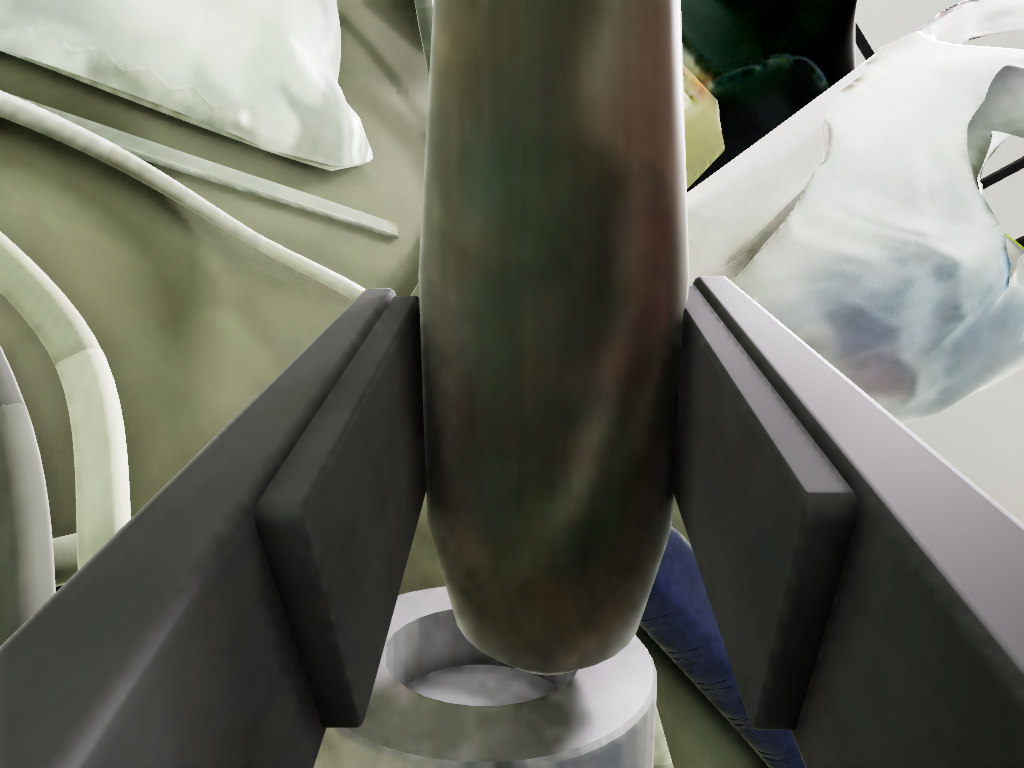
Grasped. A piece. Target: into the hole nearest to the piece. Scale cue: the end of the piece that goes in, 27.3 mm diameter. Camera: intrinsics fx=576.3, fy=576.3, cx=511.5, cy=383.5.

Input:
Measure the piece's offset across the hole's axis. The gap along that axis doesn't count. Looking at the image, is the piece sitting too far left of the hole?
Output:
No

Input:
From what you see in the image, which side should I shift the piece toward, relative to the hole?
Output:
The left

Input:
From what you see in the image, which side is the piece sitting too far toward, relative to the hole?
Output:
The right

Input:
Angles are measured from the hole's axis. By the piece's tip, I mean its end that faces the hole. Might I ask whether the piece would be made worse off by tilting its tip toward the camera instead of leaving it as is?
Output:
No

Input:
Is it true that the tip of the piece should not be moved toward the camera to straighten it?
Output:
No

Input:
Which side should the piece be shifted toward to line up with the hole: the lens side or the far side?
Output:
the far side

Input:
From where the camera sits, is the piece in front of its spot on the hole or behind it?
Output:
in front

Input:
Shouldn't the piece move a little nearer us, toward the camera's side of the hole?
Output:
No

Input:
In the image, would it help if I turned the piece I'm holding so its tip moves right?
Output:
No

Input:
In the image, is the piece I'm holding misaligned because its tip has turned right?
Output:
Yes
